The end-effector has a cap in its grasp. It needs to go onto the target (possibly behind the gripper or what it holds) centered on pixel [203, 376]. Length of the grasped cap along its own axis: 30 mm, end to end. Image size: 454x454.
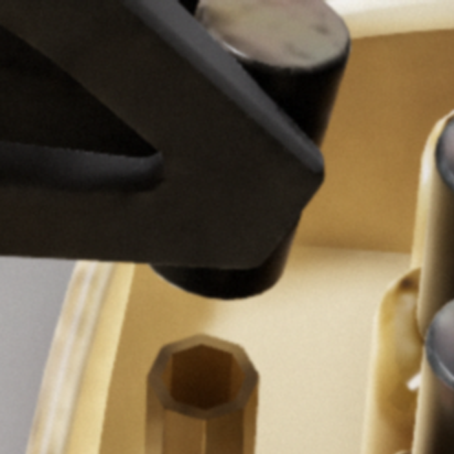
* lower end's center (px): (208, 255)
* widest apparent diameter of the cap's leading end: 154 px
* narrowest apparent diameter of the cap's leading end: 92 px
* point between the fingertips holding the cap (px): (294, 176)
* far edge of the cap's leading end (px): (208, 208)
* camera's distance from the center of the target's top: 46.6 cm
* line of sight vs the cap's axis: 53°
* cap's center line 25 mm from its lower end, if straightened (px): (216, 88)
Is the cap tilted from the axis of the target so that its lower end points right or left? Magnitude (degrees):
left, 11°
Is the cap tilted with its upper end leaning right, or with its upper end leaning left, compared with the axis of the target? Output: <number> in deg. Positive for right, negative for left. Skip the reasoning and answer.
11
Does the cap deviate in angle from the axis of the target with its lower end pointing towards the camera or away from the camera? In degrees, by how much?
towards, 12°
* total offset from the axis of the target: 0.1 mm
